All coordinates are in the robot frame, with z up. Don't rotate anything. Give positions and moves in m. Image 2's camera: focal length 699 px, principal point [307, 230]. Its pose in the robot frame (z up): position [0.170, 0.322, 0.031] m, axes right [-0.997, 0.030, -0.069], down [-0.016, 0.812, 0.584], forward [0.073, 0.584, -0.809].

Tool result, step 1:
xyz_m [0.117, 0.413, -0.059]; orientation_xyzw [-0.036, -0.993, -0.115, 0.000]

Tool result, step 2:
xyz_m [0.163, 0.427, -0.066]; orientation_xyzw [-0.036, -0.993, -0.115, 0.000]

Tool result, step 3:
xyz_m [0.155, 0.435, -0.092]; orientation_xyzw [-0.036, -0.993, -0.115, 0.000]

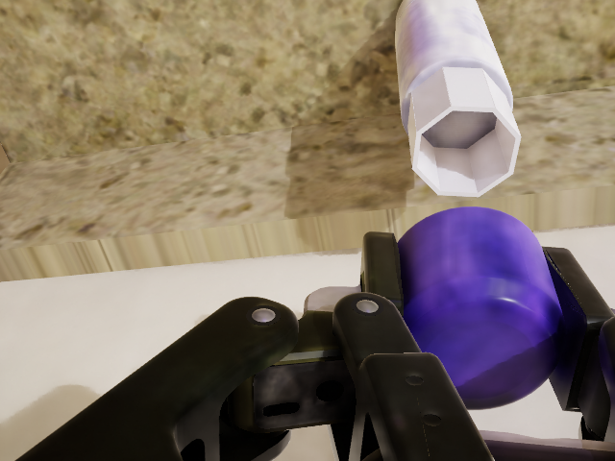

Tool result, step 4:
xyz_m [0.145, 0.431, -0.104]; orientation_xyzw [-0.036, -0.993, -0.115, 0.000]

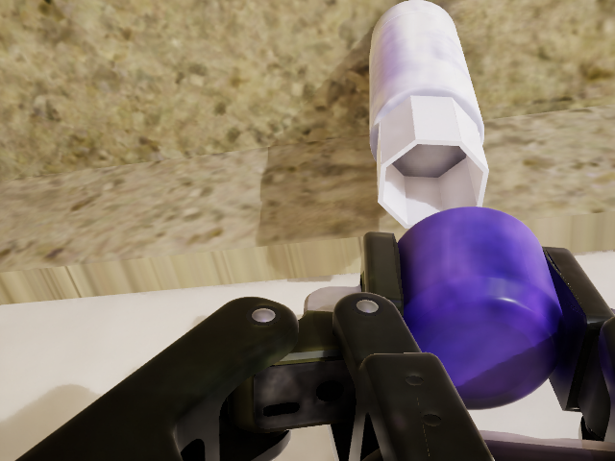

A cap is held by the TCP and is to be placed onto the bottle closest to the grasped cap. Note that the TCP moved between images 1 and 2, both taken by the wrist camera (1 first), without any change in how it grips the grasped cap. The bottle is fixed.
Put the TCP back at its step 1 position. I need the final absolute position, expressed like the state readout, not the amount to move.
[0.117, 0.413, -0.059]

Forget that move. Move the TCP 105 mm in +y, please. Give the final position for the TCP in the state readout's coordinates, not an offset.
[0.145, 0.536, -0.104]

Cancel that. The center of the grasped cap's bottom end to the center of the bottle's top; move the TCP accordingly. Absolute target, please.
[0.150, 0.430, -0.138]
